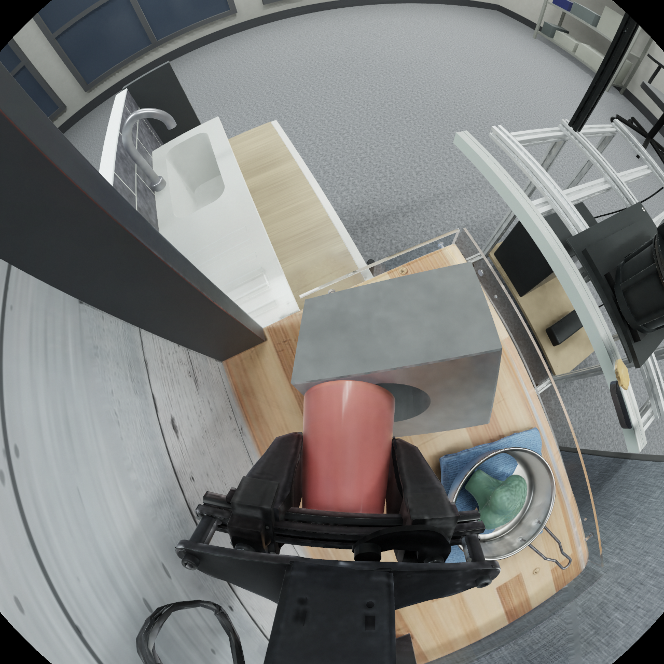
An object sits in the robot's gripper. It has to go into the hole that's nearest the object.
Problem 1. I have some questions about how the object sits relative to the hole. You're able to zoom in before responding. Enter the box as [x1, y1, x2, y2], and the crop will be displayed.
[220, 330, 510, 620]
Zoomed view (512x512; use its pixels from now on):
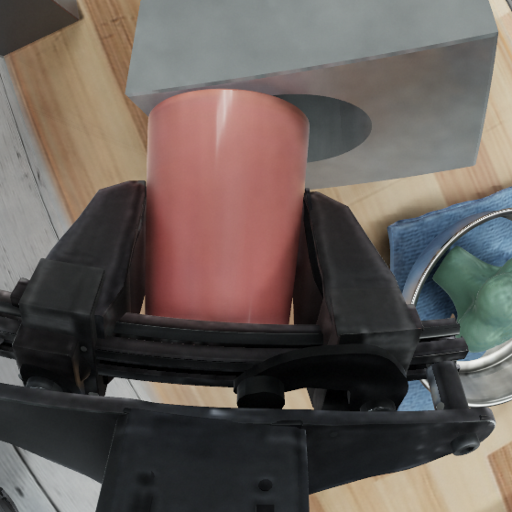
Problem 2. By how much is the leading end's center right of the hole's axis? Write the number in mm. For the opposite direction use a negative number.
-16
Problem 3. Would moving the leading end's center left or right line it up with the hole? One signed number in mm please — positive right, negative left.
16
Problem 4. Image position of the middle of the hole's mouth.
(289,133)
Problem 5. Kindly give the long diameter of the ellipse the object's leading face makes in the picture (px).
161
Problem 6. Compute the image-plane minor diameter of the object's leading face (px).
69
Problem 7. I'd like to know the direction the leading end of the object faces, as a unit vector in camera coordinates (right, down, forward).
[0.08, -0.78, 0.62]
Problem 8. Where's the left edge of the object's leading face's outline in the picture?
(149,124)
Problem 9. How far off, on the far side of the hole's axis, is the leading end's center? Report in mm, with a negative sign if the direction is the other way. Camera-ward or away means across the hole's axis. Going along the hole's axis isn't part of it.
-7
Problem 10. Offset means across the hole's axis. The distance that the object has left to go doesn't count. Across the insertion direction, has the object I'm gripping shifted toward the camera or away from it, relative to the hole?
It has shifted toward the camera.
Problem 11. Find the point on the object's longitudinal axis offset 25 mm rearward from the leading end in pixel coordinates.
(223,217)
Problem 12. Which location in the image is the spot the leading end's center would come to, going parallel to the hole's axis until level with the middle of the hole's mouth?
(228,123)
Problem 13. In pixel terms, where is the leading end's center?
(228,127)
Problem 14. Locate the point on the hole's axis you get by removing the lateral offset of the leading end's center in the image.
(289,138)
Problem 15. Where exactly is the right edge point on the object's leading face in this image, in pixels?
(309,127)
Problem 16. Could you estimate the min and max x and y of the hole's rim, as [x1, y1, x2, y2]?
[206, 94, 371, 164]
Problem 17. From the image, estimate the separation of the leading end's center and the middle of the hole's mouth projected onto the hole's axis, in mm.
1
